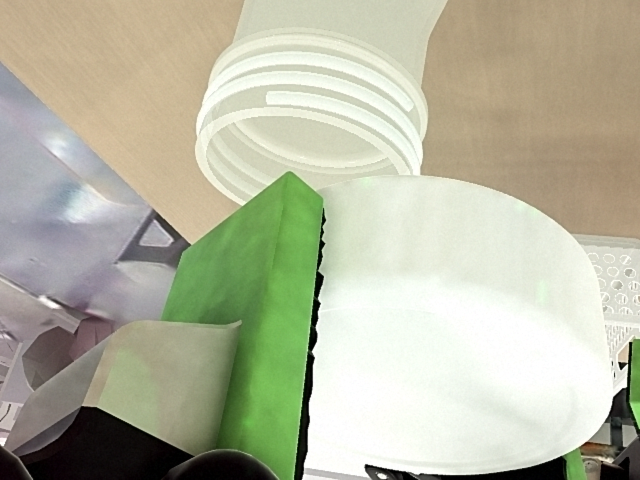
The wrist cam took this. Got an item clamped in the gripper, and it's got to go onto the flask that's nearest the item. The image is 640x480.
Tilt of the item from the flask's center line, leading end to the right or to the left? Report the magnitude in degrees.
1 degree right

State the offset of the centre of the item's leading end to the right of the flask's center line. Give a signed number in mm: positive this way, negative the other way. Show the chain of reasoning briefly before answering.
Leading end at (414, 296), flask at (302, 176)
Gap along the axis ≈ 28.5 mm
Pushed straight on, it lands at (431, 149)
Its miss has a component of 121.8 px to the right
Scale that way ≈ 5.17 px/mm
Offset = 121.8 / 5.17 = 23.6 mm
So: 23.6

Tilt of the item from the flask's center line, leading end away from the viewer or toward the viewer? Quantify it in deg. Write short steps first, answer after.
If it were straight, the item would be seen about 69° from end-on
It's seen about 54° from end-on
Its rear end leans 69 - 54 = 15° toward the viewer, so its leading end points away from the viewer
So: 15 degrees away

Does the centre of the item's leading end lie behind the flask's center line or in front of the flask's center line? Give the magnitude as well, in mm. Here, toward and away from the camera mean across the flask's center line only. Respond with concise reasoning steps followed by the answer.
Leading end at (414, 296), flask at (302, 176)
Gap along the axis ≈ 28.5 mm
Pushed straight on, it lands at (431, 149)
Its miss has a component of 46.7 px toward the viewer
Scale that way ≈ 2.81 px/mm
Offset = 46.7 / 2.81 = 16.6 mm
So: 16.6 mm in front
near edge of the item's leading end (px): (456, 174)
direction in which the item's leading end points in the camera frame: [0.18, -0.75, 0.64]
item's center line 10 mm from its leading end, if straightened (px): (407, 356)
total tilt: 15 degrees
